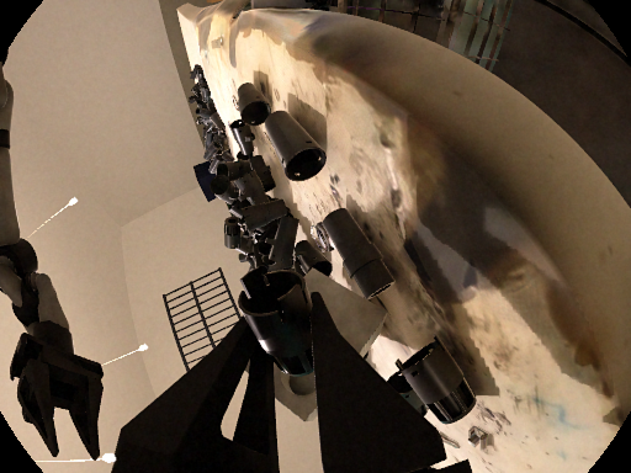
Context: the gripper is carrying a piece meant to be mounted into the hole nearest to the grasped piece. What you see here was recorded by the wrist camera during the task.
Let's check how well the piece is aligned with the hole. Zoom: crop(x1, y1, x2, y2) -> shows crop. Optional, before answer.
crop(230, 280, 390, 440)
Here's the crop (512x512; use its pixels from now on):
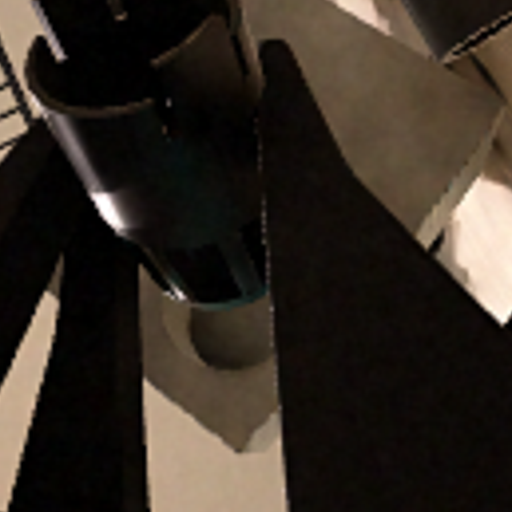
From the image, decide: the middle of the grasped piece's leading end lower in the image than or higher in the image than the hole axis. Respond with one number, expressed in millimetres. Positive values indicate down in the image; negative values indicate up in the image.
-1
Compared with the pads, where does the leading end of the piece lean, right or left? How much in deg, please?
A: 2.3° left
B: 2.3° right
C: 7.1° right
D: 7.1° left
B
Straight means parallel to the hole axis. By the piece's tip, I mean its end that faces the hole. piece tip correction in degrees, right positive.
-8.1
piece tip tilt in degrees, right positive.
8.1
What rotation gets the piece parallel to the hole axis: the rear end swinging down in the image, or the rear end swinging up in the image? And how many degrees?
21.5° down
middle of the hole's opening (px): (229, 305)
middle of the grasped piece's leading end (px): (226, 246)
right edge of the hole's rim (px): (299, 304)
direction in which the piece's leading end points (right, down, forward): [0.23, 0.87, 0.43]
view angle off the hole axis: 12.9°
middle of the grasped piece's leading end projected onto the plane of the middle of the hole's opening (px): (261, 299)
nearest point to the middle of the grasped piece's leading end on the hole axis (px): (184, 253)
